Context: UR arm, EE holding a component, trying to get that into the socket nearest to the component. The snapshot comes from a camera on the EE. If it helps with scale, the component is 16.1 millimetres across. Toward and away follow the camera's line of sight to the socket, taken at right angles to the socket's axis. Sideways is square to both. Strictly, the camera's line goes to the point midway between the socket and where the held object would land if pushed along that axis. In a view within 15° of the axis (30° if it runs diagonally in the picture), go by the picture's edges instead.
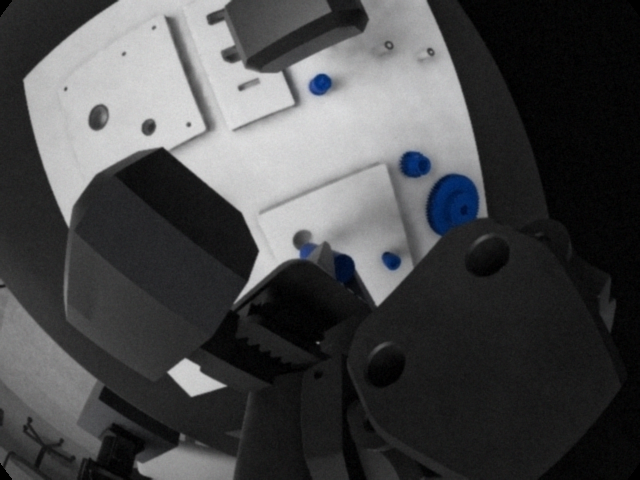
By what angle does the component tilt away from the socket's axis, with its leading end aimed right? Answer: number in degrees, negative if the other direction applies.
-13
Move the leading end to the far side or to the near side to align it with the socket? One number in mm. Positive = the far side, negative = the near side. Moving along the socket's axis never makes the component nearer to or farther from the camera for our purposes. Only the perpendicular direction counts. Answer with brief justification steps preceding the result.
Leading end at [310, 254], socket at [303, 240]
Gap along the axis ≈ 18.4 mm
Pushed straight in, it lands at [305, 245]
Its miss has a component of 5.3 px to the far side
Scale that way ≈ 1.23 px/mm
Offset = 5.3 / 1.23 = 4.3 mm
Answer: -4.3
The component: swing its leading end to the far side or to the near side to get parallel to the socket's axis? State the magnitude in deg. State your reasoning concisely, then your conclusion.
Leading end at [310, 254]
30 mm back along its center line: [327, 262]
If it were straight, that would be at [319, 271]
The difference has a component of 3.9 px to the near side
At about 1.49 px/mm, that's 3.9 / 1.49 = 2.6 mm
Its back end leans asin(2.6 / 30) = 5° that way, so its leading end points to the far side
Answer: near side, 5 degrees
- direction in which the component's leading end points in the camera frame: [-0.38, -0.12, 0.92]
